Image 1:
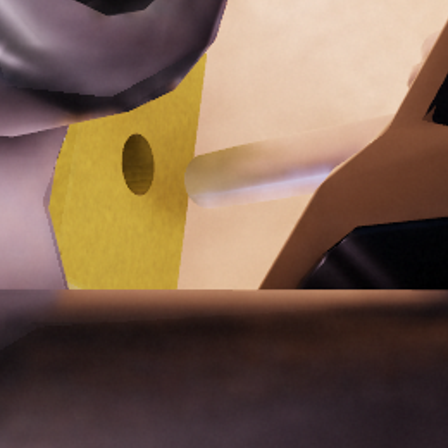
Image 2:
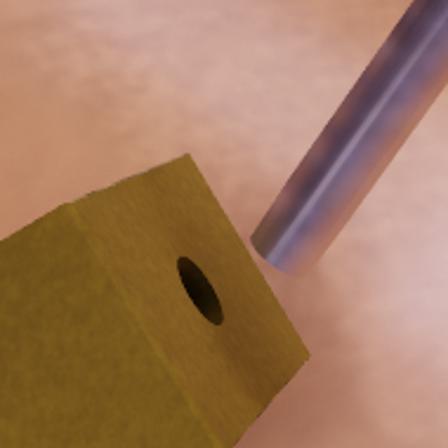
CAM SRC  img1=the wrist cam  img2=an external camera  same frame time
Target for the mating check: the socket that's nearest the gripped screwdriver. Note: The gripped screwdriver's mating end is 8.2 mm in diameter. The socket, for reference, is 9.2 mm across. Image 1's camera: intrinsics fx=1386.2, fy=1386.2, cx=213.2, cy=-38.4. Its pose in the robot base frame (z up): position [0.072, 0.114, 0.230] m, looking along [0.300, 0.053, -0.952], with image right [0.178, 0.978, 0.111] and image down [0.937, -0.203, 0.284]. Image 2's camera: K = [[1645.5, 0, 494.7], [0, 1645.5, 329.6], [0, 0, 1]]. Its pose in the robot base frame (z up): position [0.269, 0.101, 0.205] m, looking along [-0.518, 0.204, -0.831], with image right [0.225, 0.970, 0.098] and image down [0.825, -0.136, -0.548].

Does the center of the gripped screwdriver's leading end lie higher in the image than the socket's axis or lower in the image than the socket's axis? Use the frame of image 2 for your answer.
Lower
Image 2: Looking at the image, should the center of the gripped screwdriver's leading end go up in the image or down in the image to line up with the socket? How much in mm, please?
Up, 1 mm
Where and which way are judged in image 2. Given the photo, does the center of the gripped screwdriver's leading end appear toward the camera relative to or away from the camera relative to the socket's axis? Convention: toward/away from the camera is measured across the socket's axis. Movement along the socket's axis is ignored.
Toward
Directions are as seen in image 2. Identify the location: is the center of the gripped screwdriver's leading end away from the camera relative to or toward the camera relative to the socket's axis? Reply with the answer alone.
Toward
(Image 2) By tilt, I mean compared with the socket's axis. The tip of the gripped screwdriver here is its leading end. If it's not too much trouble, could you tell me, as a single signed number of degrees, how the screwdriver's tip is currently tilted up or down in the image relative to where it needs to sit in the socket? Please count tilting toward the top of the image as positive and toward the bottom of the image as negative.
-23°
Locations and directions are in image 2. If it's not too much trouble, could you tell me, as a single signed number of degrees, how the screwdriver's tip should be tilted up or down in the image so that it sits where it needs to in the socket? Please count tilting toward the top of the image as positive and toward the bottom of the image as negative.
+23°
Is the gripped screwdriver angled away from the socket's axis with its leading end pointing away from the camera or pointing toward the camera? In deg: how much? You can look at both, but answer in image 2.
Away, 6 deg
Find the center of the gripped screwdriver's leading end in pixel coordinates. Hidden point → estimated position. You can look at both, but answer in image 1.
[205, 181]
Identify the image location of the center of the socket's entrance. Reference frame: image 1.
[138, 164]
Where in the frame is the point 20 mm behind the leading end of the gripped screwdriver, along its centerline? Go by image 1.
[299, 164]
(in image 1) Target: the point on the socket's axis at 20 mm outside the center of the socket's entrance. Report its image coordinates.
[261, 155]
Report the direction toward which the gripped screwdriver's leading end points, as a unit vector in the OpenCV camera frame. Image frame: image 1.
[-0.61, 0.23, 0.76]
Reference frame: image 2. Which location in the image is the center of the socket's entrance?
[200, 290]
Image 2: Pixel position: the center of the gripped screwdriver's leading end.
[279, 256]
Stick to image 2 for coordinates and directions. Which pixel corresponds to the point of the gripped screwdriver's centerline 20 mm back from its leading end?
[377, 116]
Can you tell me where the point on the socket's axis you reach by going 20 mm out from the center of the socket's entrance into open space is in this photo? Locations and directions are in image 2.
[345, 207]
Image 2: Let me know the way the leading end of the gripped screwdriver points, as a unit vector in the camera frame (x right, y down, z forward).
[-0.58, 0.75, 0.30]
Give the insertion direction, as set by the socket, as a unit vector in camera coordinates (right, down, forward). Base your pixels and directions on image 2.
[-0.86, 0.47, 0.18]
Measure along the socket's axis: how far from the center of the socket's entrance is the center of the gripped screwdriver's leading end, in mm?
11 mm
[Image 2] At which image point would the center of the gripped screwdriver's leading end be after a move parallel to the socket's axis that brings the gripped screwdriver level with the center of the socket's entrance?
[198, 302]
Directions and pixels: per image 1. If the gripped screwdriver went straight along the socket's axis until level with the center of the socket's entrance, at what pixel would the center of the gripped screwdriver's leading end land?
[138, 185]
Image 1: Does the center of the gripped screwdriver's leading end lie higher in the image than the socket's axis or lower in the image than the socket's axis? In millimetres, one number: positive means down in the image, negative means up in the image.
3
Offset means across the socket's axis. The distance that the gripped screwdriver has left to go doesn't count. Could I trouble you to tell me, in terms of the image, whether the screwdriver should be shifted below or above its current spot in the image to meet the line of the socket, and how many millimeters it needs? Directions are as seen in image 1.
Above, 3 mm
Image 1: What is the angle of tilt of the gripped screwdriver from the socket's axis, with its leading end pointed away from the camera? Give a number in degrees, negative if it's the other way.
24
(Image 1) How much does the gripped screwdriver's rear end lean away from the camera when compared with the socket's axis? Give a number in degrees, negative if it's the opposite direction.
-24
